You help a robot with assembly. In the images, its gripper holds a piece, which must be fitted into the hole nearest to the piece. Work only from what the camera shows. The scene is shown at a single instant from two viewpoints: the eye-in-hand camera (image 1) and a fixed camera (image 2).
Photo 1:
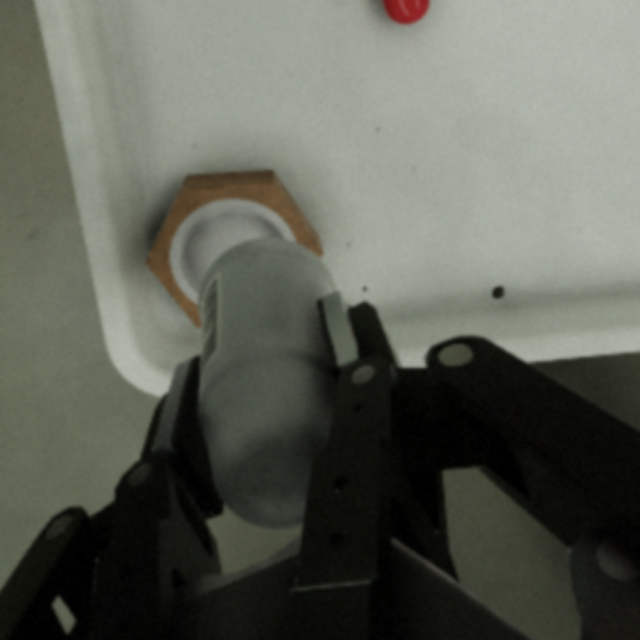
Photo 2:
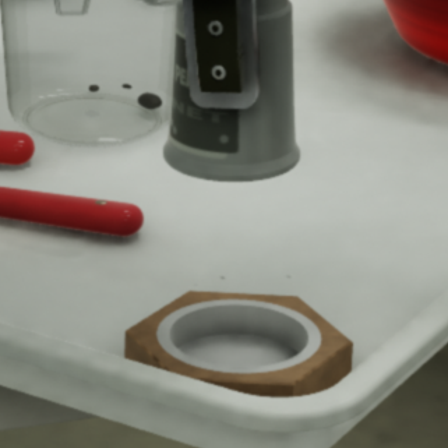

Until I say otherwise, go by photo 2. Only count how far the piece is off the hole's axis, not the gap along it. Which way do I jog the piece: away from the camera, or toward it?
toward

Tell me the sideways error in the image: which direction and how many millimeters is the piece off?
Left, 4.7 mm

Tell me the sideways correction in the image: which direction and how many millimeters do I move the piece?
Right, 4.7 mm
